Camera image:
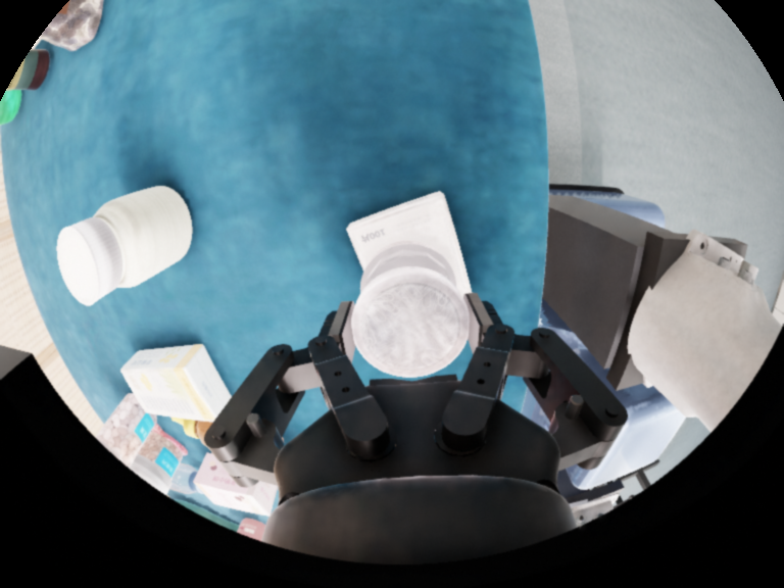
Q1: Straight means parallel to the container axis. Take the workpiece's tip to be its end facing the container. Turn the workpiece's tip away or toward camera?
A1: toward
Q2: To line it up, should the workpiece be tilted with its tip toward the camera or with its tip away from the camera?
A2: Tilt it 4.5° with its tip toward the camera.
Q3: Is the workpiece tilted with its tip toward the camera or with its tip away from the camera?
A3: It's tilted 4.5° with its tip away from the camera.
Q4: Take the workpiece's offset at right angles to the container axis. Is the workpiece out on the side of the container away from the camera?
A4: Yes
